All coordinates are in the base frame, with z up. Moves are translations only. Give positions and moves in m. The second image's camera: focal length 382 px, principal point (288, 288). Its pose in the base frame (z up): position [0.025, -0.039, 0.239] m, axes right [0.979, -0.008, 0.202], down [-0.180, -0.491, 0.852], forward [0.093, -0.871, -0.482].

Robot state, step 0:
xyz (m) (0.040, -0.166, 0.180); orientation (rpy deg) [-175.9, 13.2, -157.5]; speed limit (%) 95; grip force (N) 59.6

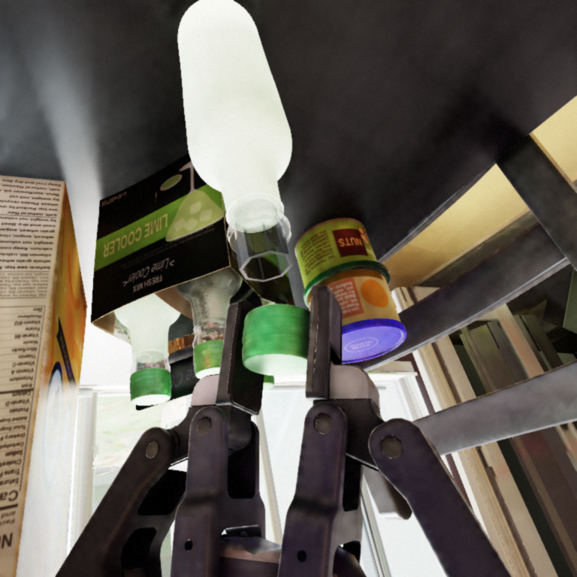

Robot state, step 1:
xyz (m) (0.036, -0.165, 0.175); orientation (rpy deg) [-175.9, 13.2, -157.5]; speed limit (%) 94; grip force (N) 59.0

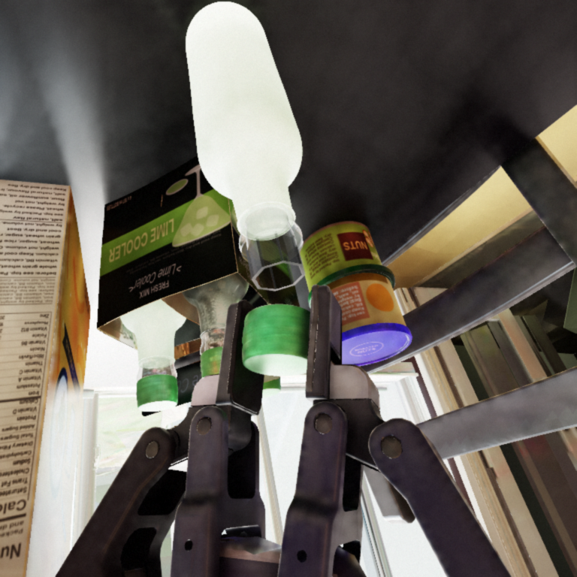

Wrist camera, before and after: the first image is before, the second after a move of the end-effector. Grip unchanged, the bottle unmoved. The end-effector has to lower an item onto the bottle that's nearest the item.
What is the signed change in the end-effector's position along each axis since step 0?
(-0.004, 0.001, -0.005)
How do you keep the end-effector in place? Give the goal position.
(0.036, -0.165, 0.175)
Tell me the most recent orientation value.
[-175.9, 13.2, -157.5]
